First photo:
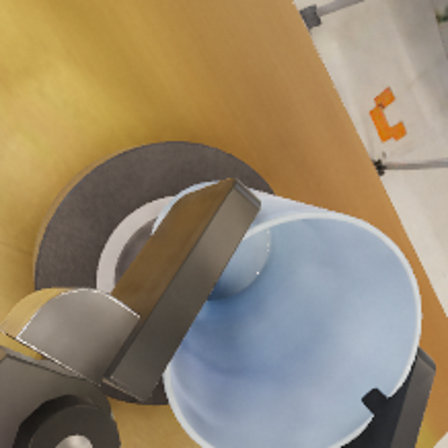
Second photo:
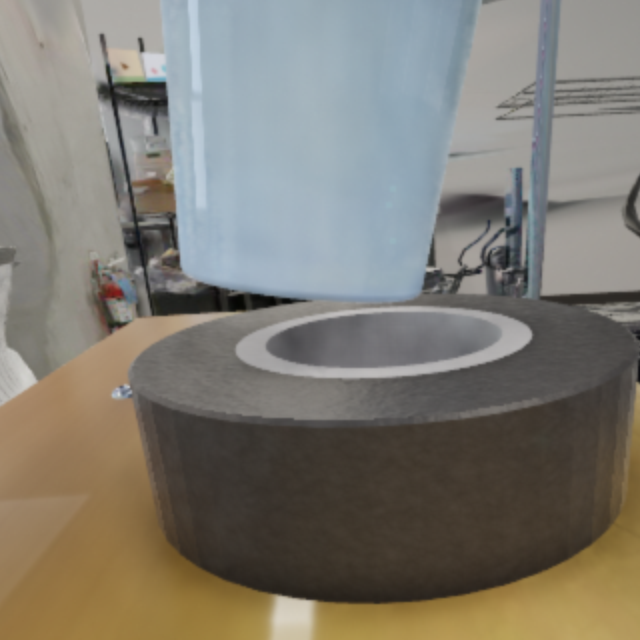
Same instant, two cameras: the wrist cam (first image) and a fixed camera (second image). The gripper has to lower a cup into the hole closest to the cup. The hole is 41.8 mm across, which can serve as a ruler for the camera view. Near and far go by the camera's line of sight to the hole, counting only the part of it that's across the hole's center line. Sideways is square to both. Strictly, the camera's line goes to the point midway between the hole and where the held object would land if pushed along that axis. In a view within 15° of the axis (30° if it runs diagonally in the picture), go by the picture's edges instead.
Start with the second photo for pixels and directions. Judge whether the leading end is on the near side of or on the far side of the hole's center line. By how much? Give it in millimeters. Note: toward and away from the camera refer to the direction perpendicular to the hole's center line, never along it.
6.1 mm to the near side
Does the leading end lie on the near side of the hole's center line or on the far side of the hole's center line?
near side
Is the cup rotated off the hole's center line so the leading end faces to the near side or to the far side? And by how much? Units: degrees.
2° to the near side
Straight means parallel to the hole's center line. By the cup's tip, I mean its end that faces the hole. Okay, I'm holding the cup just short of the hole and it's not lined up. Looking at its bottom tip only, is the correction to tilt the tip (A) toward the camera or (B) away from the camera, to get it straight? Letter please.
B
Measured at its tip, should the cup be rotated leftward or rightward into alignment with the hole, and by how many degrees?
Rightward, 9°
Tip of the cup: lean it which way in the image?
Right
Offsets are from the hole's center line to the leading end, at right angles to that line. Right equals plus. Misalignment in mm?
-12.8 mm
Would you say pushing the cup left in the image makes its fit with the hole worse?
Yes
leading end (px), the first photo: [212, 242]
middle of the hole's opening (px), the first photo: [180, 276]
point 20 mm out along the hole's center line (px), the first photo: [200, 291]
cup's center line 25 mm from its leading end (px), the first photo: [236, 269]
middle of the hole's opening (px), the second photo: [384, 335]
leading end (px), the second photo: [304, 283]
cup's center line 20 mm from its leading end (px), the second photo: [313, 151]
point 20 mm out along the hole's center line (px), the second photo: [377, 218]
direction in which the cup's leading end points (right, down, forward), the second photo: [-0.11, 0.94, 0.31]
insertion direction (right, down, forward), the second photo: [0.05, 0.93, 0.36]
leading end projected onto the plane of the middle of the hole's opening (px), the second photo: [311, 348]
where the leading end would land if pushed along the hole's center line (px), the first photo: [200, 237]
